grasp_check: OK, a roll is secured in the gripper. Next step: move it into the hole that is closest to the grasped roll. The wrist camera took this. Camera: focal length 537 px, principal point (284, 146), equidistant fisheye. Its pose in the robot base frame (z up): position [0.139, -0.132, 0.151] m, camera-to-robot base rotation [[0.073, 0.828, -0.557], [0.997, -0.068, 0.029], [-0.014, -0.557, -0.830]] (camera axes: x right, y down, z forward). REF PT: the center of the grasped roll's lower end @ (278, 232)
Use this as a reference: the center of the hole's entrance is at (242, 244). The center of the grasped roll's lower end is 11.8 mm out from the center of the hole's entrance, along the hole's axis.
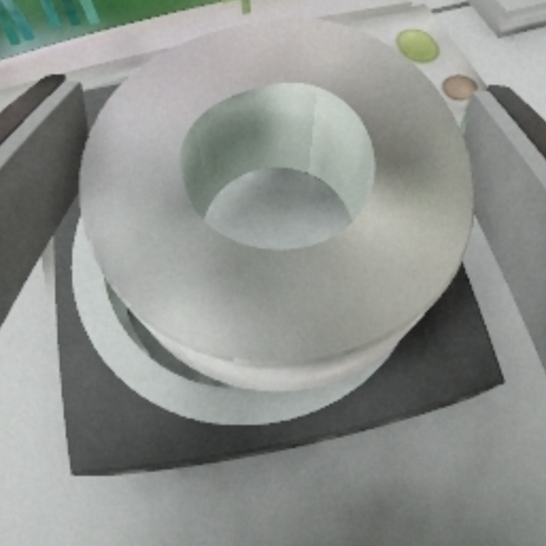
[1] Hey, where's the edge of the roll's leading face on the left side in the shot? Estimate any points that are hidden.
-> (121, 250)
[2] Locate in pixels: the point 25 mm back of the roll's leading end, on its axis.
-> (278, 171)
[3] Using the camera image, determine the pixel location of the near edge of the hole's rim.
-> (261, 388)
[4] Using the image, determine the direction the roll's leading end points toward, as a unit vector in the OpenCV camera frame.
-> [-0.01, 0.55, 0.84]
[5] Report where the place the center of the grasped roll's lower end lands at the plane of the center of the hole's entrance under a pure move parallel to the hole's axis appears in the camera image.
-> (279, 254)
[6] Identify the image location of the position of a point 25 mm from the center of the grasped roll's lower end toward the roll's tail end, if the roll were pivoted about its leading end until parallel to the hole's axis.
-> (274, 170)
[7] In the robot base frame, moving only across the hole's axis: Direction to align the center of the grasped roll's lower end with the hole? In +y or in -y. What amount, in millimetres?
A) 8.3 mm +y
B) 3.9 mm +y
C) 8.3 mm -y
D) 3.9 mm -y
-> C
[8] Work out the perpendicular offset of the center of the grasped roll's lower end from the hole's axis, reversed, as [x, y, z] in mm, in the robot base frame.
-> [-3.1, -8.3, 0.0]
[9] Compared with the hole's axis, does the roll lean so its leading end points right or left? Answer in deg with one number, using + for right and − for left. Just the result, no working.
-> -1.4
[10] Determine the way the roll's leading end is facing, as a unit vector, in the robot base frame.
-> [-0.01, -0.03, -1.00]
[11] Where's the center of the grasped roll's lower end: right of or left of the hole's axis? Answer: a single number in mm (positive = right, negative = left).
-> 8.0
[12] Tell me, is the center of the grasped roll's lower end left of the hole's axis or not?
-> no
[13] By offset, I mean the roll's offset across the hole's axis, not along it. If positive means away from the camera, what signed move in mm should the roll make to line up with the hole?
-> +3.7 mm
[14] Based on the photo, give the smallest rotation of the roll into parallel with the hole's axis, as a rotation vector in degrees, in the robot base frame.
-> [1, -1, 0]
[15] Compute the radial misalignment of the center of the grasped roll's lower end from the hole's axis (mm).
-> 8.9 mm
